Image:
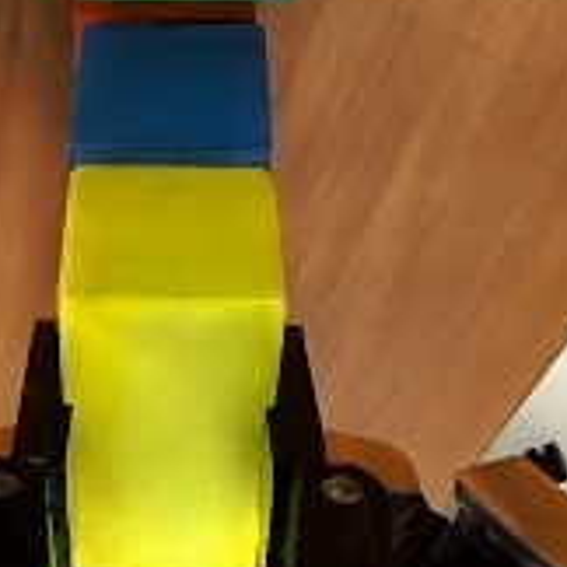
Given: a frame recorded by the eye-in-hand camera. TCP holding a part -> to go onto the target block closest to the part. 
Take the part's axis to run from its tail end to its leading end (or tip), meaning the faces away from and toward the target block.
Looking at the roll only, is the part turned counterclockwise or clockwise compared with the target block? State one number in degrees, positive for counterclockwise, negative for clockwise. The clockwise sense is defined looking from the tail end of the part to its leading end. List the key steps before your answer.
Across its leading end, its midline runs from (77, 315) to (257, 319)
Matched to the target block, that would run from (77, 316) to (258, 318)
So it's rolled about 0°
So: 0

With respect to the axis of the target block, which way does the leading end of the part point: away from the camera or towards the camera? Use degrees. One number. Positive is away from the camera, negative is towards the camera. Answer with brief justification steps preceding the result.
Leading end at (167, 317)
20 mm back along its center line: (166, 410)
If it were straight, that would be at (166, 419)
The difference has a component of 8.2 px towards the camera
At about 4.06 px/mm, that's 8.2 / 4.06 = 2.0 mm
Its tail end leans asin(2.0 / 20) = 6° that way, so its leading end points away from the camera
So: 6

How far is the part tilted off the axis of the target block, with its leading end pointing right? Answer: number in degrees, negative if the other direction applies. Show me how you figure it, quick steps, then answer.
Leading end at (167, 317)
20 mm back along its center line: (166, 410)
If it were straight, that would be at (166, 419)
The difference has a component of 0.3 px right
At about 6.81 px/mm, that's 0.3 / 6.81 = 0.0 mm
Its tail end leans asin(0.0 / 20) = 0° that way
So: 0

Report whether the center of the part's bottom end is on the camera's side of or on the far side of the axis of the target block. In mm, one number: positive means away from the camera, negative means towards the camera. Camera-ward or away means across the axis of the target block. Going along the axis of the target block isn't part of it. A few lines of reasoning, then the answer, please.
Leading end at (167, 317), target block at (166, 290)
Gap along the axis ≈ 4.1 mm
Pushed straight on, it lands at (167, 298)
Its miss has a component of 7.3 px away from the camera
Scale that way ≈ 4.2 px/mm
Offset = 7.3 / 4.2 = 1.7 mm
So: 1.7

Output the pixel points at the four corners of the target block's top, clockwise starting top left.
(64, 143), (275, 147), (247, 406), (81, 403)

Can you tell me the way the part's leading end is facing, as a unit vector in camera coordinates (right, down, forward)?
[0.02, -0.68, 0.73]

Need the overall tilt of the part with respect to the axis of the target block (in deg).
6°
